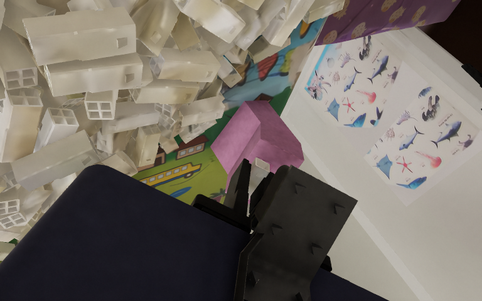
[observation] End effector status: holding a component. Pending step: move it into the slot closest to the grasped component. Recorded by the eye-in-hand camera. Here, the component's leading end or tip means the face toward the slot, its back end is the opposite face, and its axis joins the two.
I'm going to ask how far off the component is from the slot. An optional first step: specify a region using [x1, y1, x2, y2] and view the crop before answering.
[180, 80, 330, 230]
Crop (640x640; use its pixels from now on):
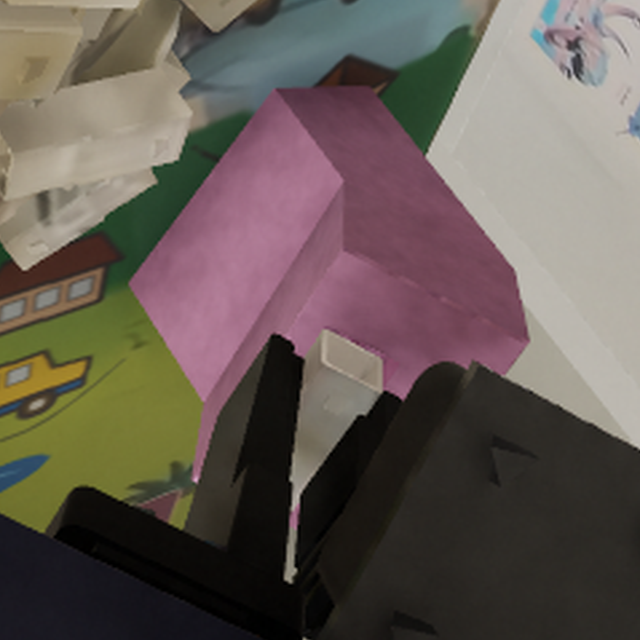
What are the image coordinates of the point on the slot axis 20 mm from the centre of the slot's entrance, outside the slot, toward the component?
(314, 487)
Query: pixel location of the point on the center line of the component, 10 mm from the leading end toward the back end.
(303, 448)
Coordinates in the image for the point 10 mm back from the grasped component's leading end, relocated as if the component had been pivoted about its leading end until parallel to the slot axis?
(304, 449)
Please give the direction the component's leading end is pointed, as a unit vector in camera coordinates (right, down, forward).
[0.07, -0.47, 0.88]
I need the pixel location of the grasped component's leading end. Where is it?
(306, 409)
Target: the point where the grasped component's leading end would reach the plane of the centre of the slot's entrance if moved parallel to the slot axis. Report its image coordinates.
(309, 337)
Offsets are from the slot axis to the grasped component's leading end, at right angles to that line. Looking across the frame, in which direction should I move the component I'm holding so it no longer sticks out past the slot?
To the right.
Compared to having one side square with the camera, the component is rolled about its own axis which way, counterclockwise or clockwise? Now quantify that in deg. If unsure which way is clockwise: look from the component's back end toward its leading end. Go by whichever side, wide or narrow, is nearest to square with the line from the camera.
26.6° clockwise
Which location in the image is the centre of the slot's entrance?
(316, 413)
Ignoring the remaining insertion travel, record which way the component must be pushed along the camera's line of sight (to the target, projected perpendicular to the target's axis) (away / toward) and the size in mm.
Away, 14 mm
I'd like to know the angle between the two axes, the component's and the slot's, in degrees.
1.1
